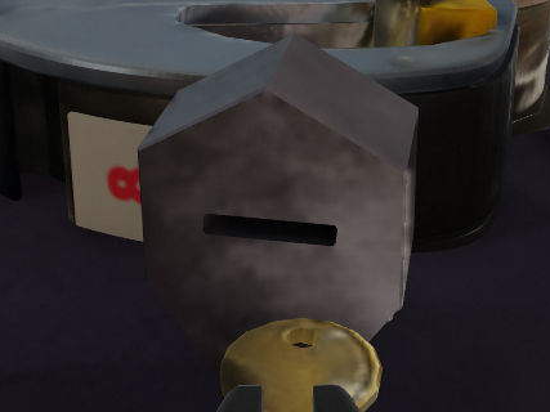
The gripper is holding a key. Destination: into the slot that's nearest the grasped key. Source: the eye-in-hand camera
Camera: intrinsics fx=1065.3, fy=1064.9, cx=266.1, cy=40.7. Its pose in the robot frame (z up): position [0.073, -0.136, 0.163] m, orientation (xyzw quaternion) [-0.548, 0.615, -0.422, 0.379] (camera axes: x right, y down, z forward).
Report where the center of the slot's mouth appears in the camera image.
(269, 229)
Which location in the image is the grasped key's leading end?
(299, 323)
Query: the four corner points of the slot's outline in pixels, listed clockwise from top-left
(201, 212), (337, 225), (337, 246), (202, 233)
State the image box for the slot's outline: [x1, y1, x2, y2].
[201, 212, 337, 246]
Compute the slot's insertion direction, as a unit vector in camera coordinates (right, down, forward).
[0.21, -0.35, 0.91]
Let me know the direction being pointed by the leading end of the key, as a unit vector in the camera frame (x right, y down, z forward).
[0.05, -0.36, 0.93]
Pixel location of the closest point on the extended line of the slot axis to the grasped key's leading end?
(229, 328)
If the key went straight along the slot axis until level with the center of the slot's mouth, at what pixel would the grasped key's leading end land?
(329, 223)
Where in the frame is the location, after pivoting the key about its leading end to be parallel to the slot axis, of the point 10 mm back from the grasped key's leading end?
(284, 374)
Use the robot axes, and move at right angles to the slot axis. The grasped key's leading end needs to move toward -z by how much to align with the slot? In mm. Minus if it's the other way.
2.1
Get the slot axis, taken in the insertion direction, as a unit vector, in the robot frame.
[0.95, -0.31, 0.00]
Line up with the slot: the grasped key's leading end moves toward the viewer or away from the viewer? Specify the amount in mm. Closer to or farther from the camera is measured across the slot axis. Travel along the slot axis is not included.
away, 4.5 mm
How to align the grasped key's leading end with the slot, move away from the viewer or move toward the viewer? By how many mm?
away, 4.5 mm
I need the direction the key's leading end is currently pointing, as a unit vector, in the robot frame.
[0.99, -0.16, 0.01]
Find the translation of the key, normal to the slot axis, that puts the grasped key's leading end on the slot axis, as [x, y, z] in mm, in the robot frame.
[2.8, 8.6, -2.1]
